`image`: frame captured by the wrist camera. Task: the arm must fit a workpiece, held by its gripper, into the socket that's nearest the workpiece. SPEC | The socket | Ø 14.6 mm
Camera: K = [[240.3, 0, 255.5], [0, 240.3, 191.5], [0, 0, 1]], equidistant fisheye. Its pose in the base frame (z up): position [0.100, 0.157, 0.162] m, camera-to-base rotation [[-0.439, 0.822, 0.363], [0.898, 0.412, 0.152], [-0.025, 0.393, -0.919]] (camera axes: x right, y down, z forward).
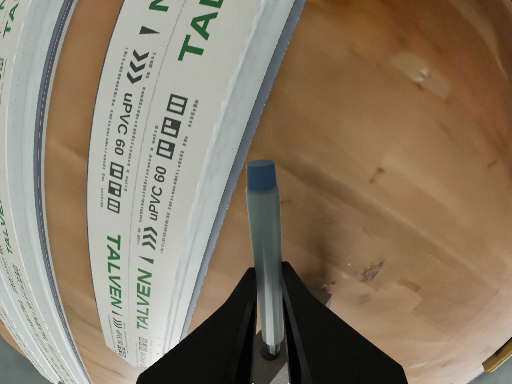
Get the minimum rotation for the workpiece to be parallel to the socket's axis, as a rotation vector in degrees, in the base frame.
[-1, 1, 0]
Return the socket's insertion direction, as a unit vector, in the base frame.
[0.86, 0.51, 0.00]
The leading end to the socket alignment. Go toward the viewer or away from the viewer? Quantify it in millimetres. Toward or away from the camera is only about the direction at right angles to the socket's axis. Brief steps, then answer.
Leading end at (274,354), socket at (270,352)
Gap along the axis ≈ 4.7 mm
Pushed straight in, it lands at (274,357)
Its miss has a component of 5.4 px toward the viewer
Scale that way ≈ 1.15 px/mm
Offset = 5.4 / 1.15 = 4.7 mm
Answer: Away, 4.7 mm
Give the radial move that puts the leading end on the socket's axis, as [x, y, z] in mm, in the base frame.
[1.3, -2.2, -4.6]
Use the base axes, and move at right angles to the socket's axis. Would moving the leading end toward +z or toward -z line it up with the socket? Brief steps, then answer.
Move to the right ≈ -2.4 mm, along [-0.51, 0.86, -0.03]
Move away from the viewer ≈ 4.7 mm, along [0.02, -0.03, -1.00]
z: -2.4 × -0.03 + 4.7 × -1.0 = -4.6 mm
Answer: -z
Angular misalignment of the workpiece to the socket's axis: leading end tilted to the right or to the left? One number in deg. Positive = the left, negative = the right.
0
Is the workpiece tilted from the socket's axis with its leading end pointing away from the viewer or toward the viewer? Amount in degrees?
Toward, 1°
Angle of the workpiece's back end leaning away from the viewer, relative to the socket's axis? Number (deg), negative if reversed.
+1
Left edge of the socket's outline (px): (260,352)
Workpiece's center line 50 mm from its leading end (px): (271,311)
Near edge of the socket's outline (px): (271,360)
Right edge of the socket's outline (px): (280,351)
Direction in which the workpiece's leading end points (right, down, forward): [0.08, 0.93, 0.37]
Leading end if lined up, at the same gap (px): (270,349)
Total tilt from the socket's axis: 1°
